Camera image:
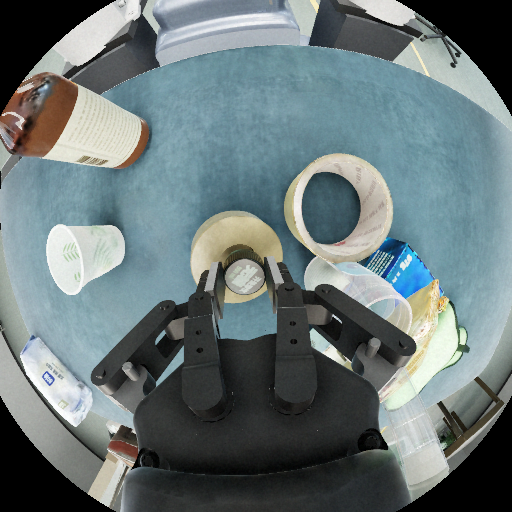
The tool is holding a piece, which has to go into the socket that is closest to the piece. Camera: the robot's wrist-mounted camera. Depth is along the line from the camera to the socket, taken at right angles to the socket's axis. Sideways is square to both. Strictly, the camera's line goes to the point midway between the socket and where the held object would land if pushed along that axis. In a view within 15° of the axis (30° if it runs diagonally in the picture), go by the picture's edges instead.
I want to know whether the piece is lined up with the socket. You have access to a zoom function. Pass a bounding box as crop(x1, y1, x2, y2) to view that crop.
crop(200, 210, 300, 310)
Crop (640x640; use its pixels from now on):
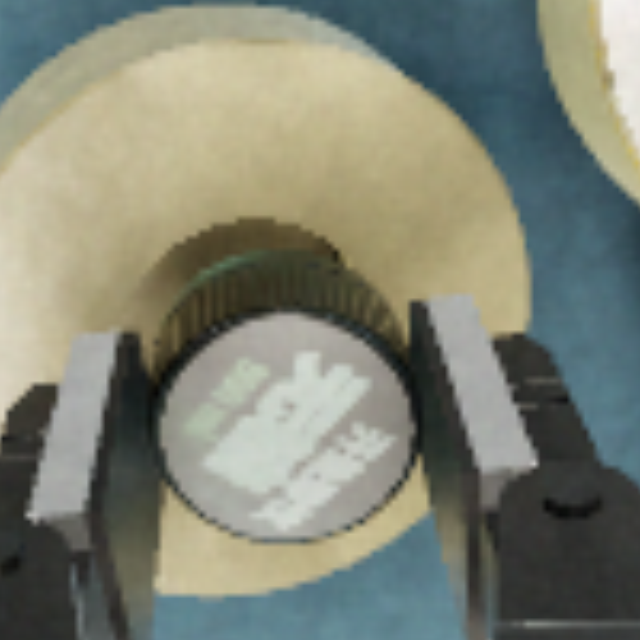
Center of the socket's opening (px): (248, 343)
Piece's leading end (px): (280, 367)
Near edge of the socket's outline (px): (190, 236)
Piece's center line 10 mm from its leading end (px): (282, 408)
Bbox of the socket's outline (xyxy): [119, 219, 371, 457]
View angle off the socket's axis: 26.4°
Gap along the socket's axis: 8.8 mm
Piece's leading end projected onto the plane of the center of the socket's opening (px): (264, 338)
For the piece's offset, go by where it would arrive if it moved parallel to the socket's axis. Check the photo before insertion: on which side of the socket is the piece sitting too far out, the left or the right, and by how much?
The right, 2.0 mm
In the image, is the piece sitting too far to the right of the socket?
Yes
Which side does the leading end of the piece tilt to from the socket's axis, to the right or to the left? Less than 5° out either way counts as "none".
Right
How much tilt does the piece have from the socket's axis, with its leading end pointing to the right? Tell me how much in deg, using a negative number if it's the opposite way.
11.9
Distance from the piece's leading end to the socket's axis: 2.1 mm
